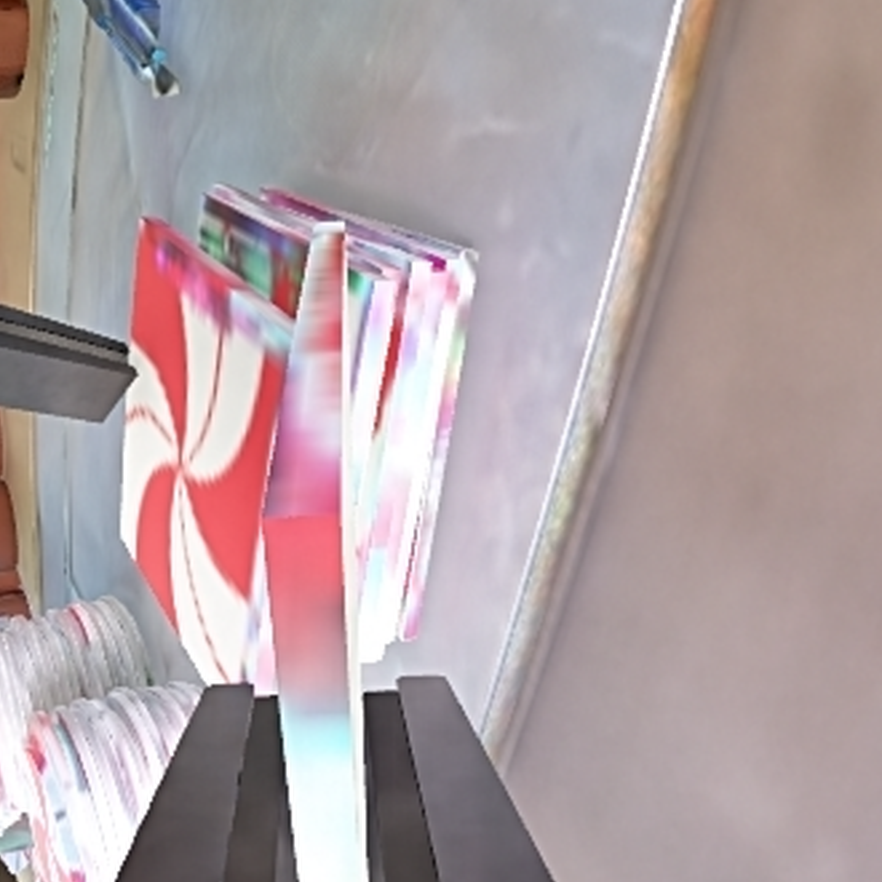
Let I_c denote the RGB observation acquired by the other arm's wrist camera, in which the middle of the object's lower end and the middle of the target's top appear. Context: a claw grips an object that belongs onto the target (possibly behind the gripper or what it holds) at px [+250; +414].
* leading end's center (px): (202, 463)
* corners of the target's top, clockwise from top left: (200, 191), (376, 279), (313, 680), (175, 500)
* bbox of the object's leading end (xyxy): [134, 215, 324, 747]
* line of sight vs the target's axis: 66°
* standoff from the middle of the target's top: 18.4 mm
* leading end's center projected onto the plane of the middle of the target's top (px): (271, 455)

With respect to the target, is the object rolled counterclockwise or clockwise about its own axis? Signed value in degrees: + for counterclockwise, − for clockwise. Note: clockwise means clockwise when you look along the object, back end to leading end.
-2

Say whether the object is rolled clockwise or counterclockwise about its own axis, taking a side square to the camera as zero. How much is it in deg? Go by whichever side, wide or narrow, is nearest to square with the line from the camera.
clockwise, 29°

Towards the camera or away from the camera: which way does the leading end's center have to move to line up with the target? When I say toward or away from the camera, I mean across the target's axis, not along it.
away

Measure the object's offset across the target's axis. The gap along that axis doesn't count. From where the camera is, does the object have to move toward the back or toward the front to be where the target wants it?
back

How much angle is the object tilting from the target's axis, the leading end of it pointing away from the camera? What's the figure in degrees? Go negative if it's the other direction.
0
